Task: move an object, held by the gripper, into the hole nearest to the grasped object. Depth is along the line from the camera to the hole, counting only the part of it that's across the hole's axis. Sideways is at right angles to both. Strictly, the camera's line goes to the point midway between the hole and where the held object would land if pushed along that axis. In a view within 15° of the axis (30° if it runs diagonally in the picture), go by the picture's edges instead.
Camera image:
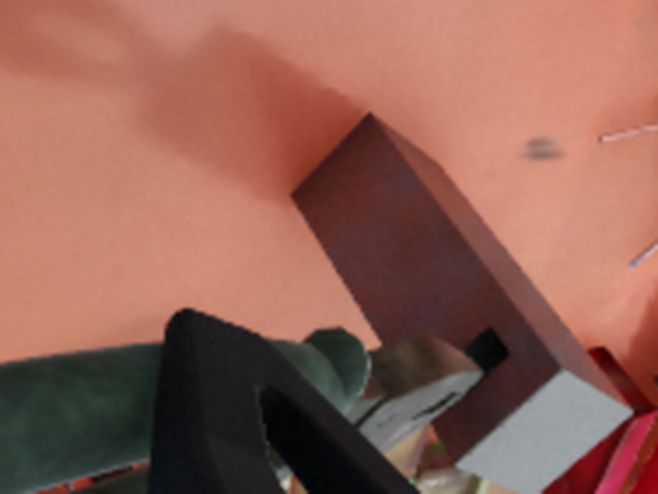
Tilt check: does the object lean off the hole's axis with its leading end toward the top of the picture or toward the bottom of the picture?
up

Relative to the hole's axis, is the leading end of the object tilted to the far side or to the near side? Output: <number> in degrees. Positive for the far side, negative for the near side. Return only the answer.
17

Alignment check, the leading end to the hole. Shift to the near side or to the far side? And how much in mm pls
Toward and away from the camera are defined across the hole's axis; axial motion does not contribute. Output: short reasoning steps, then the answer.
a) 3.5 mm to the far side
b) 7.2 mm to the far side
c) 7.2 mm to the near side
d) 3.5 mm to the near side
Leading end at (465, 378), hole at (469, 367)
Gap along the axis ≈ 3.9 mm
Pushed straight in, it lands at (475, 383)
Its miss has a component of 13.1 px to the near side
Scale that way ≈ 3.78 px/mm
Offset = 13.1 / 3.78 = 3.5 mm
So: a

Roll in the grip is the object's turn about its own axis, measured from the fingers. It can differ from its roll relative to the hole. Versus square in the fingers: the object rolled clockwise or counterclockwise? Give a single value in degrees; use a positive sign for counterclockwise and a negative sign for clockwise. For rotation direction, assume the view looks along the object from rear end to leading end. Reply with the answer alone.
1
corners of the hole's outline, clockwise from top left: (429, 380), (490, 324), (511, 354), (448, 410)
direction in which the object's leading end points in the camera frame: [0.55, -0.05, 0.83]
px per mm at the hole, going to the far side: 3.7
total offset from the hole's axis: 4.2 mm
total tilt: 24°
